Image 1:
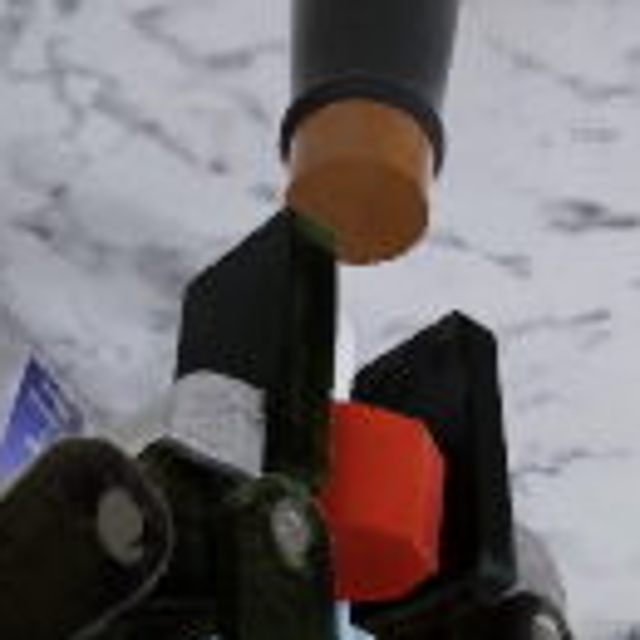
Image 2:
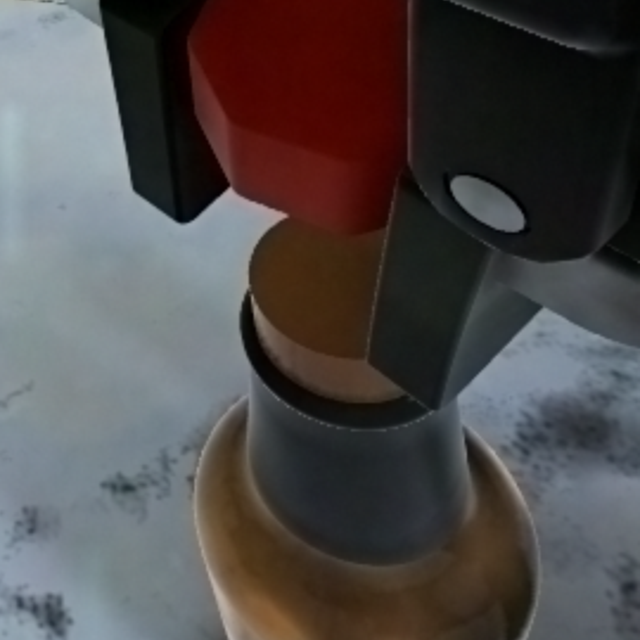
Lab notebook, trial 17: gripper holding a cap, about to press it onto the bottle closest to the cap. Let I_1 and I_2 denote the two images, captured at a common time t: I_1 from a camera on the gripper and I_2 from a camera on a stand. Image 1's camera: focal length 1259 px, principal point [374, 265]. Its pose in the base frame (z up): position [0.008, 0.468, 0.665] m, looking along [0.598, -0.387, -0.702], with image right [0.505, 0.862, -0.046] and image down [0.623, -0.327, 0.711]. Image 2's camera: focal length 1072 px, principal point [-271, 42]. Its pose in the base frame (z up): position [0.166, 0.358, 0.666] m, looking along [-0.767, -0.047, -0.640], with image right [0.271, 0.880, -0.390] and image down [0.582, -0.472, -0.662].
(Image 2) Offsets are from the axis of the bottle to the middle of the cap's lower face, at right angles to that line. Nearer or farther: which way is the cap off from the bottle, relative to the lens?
Nearer

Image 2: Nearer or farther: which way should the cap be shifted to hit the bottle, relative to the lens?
Farther

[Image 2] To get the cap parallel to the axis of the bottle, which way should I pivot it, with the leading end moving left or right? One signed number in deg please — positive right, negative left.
1

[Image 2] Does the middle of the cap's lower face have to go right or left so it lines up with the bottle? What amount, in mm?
0.5 mm left

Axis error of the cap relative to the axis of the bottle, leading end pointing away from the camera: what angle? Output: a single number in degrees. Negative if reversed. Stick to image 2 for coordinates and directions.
8
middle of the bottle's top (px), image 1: [356, 213]
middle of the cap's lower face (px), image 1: [339, 452]
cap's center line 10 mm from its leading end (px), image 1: [334, 531]
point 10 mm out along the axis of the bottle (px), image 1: [352, 265]
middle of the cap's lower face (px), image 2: [341, 112]
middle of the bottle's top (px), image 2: [343, 278]
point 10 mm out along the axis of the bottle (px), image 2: [341, 231]
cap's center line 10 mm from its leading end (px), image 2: [341, 53]
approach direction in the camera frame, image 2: [0.39, 0.66, 0.64]
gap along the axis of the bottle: 36.7 mm
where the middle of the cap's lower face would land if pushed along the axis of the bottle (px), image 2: [349, 312]
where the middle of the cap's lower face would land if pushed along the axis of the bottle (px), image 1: [357, 236]
